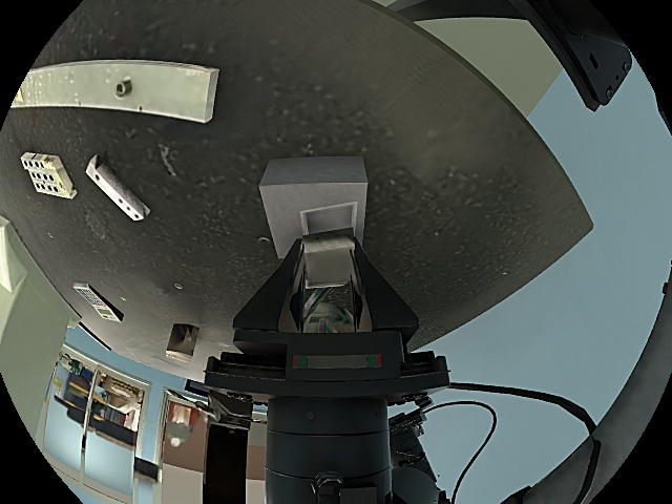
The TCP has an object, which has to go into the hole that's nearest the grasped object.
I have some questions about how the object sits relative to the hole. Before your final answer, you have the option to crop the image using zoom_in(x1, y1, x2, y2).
zoom_in(270, 170, 390, 290)
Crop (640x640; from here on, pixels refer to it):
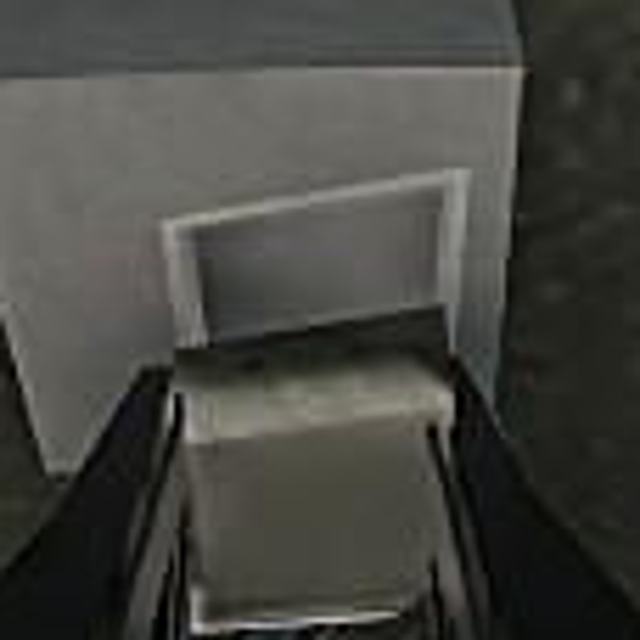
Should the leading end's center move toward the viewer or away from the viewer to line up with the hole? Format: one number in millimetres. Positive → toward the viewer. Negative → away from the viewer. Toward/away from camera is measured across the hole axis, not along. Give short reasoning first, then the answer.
Leading end at (312, 417), hole at (316, 304)
Gap along the axis ≈ 18.8 mm
Pushed straight in, it lands at (314, 316)
Its miss has a component of 11.3 px away from the viewer
Scale that way ≈ 5.21 px/mm
Offset = 11.3 / 5.21 = 2.2 mm
Answer: 2.2
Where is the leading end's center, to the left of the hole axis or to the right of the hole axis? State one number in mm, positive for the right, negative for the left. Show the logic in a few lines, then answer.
Leading end at (312, 417), hole at (316, 304)
Gap along the axis ≈ 18.8 mm
Pushed straight in, it lands at (314, 316)
Its miss has a component of 2.2 px to the left
Scale that way ≈ 7.24 px/mm
Offset = 2.2 / 7.24 = 0.3 mm
Answer: -0.3
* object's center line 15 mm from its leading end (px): (311, 509)
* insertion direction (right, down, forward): [-0.01, -0.76, 0.65]
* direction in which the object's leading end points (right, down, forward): [-0.01, -0.76, 0.65]
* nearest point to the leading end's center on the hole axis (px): (314, 406)
